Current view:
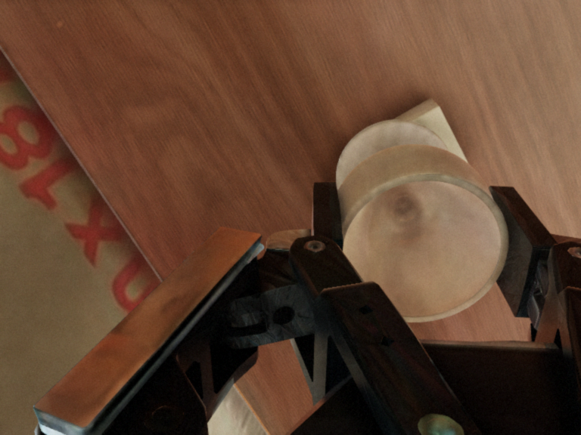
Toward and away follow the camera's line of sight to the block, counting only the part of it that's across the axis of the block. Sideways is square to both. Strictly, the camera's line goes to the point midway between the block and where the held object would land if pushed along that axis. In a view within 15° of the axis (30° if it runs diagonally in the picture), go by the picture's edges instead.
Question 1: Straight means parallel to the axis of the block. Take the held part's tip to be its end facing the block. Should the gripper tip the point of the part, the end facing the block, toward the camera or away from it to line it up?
Away from it

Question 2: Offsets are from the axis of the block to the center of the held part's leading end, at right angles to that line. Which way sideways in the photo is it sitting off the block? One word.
left

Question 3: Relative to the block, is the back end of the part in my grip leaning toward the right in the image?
No

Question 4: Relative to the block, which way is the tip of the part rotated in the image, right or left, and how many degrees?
Right, 2 degrees
